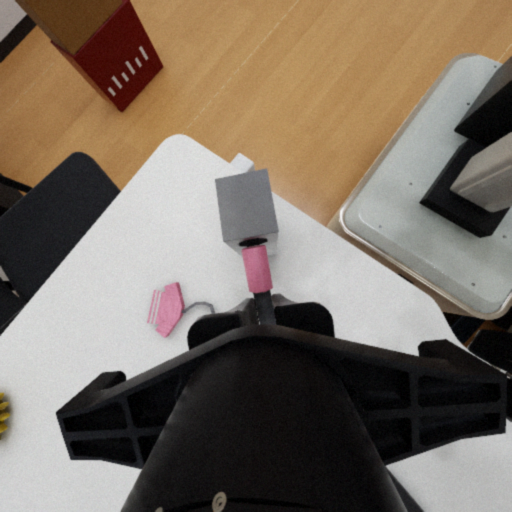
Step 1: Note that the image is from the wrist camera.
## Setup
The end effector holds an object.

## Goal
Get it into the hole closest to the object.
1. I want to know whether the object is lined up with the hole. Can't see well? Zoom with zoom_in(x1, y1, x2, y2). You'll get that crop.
zoom_in(180, 210, 320, 350)
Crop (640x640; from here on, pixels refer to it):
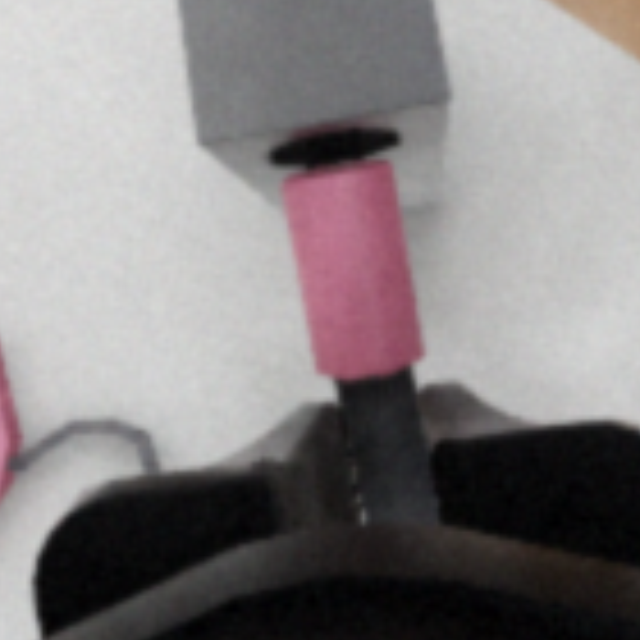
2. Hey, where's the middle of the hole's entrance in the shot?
[332, 149]
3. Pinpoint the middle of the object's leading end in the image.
[336, 167]
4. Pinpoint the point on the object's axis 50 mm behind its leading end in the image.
[387, 442]
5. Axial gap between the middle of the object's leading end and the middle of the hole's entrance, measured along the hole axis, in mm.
4.5 mm
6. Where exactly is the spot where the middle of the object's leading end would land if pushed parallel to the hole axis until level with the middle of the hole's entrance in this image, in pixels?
[332, 142]
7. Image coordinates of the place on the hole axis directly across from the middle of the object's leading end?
[336, 173]
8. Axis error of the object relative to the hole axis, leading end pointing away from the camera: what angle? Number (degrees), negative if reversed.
-16.4
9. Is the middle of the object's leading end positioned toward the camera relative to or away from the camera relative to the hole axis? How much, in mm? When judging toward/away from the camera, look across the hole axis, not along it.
Hard to tell from this view: somewhere between 12.0 mm toward and 3.0 mm away. A closer look or another angle would help.
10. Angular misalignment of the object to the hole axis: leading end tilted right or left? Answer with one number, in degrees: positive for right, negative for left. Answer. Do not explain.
-1.4
